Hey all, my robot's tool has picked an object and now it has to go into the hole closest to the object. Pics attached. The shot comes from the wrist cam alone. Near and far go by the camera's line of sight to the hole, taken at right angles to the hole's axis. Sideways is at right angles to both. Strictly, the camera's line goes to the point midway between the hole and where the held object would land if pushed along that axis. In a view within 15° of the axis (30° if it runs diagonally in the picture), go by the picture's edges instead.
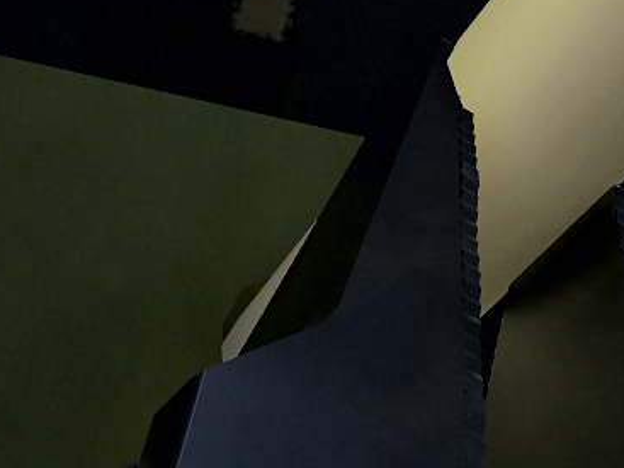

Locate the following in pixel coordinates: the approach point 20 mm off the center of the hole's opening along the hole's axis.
(409,225)

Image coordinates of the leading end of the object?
(295,377)

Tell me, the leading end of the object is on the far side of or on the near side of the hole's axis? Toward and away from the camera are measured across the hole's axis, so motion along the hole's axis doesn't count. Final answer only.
near side

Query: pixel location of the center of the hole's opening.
(316,356)

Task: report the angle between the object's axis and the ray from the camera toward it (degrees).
42.6

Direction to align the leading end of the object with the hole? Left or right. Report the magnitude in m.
0.0004 m right

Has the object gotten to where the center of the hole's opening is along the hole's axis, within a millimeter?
no

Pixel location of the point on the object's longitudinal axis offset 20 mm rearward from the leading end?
(422,237)

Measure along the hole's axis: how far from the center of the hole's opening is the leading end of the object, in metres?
0.0070 m

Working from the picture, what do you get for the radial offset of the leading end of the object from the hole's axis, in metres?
0.0095
